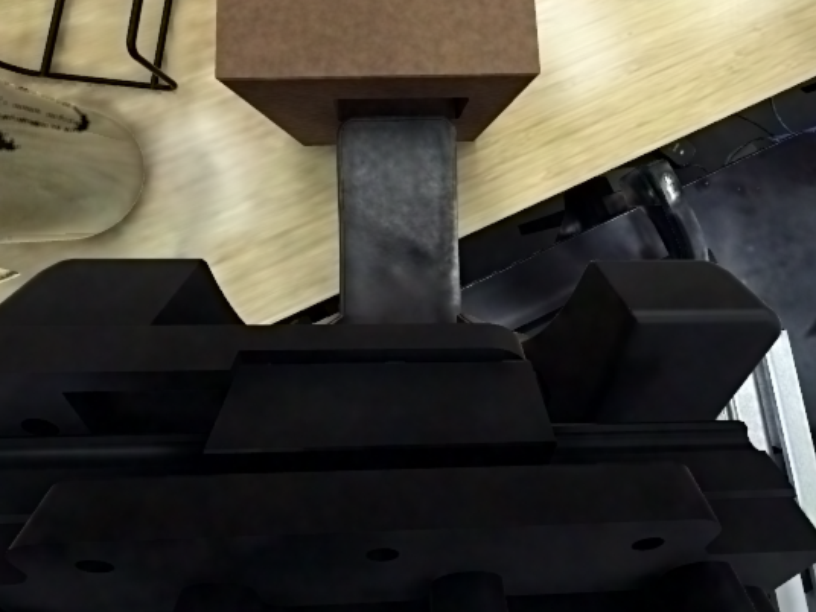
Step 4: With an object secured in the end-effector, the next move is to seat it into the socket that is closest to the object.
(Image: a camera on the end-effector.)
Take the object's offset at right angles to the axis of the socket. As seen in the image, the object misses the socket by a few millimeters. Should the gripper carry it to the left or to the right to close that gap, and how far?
To the right, 2 mm
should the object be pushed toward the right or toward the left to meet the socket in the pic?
toward the right
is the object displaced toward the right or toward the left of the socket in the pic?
toward the left
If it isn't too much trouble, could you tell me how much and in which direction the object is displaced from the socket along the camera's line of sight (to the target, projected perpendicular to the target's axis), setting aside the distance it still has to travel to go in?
15 mm away from the camera
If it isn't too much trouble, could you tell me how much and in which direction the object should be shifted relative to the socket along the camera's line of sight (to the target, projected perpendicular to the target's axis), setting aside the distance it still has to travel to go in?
15 mm toward the camera
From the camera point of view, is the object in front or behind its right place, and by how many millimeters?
Behind, 15 mm
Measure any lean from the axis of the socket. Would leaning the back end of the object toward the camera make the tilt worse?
Yes
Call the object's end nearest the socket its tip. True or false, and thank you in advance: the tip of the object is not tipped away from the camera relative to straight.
False
